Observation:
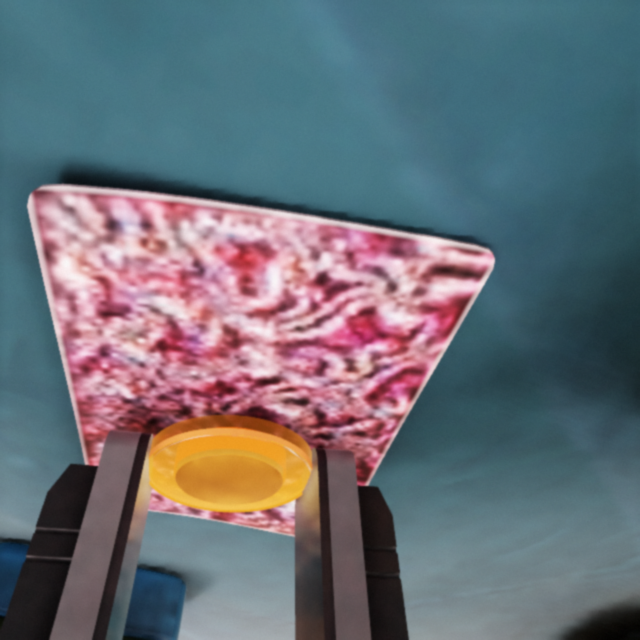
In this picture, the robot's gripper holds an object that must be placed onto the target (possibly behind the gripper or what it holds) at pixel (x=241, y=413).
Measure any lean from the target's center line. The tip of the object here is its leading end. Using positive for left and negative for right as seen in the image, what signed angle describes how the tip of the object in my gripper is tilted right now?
2°
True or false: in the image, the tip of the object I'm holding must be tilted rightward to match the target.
True
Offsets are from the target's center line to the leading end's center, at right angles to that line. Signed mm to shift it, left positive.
-0.7 mm
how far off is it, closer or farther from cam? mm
farther, 8.5 mm
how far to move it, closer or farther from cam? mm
closer, 8.5 mm
